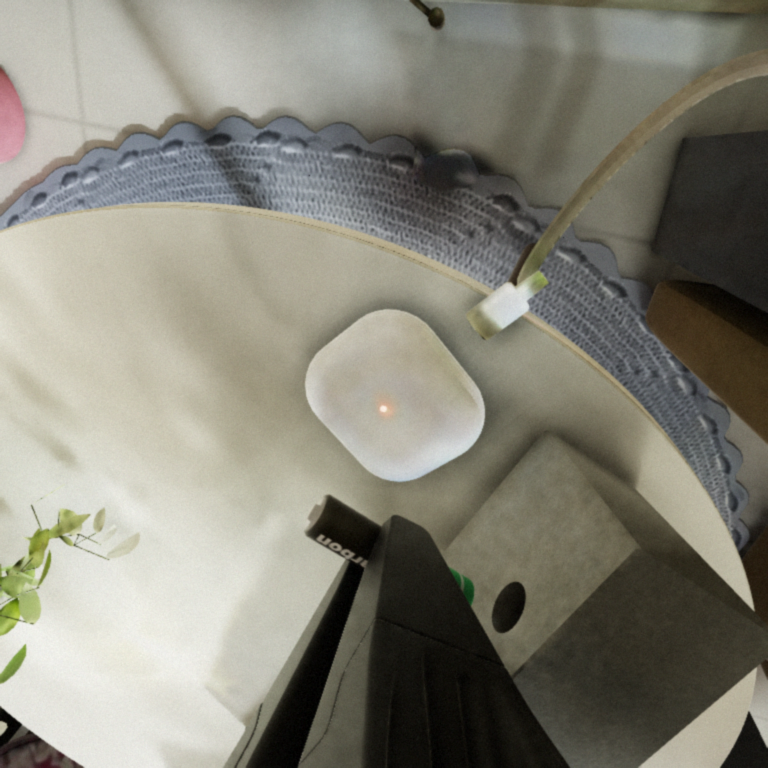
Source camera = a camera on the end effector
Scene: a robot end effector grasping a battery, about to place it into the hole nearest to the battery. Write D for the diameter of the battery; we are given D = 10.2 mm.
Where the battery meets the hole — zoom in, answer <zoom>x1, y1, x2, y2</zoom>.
<zoom>300, 450, 550, 700</zoom>
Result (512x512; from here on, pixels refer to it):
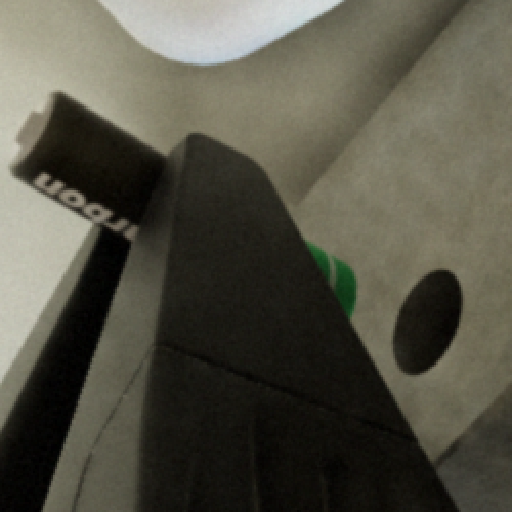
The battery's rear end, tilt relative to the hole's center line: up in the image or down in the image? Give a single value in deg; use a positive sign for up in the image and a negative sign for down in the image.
-1
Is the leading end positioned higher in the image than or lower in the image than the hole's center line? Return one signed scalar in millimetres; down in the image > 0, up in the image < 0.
4.4
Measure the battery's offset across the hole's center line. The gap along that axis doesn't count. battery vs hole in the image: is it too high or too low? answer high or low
low
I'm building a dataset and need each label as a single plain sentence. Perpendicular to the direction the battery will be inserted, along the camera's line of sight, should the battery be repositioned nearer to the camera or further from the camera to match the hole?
It should be repositioned further from the camera.
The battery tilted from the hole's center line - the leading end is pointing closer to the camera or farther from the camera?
Farther
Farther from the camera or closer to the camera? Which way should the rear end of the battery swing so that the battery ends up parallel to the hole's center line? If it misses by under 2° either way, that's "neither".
Farther
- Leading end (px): (331,306)
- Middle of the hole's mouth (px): (426,320)
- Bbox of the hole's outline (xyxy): [393, 270, 462, 375]
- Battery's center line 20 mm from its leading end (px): (199,229)
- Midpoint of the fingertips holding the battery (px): (179,175)
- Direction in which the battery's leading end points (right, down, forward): [0.79, 0.56, 0.24]
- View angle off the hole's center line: 59°
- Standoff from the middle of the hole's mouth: 12.5 mm
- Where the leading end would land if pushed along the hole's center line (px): (414,357)
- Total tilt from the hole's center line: 8°
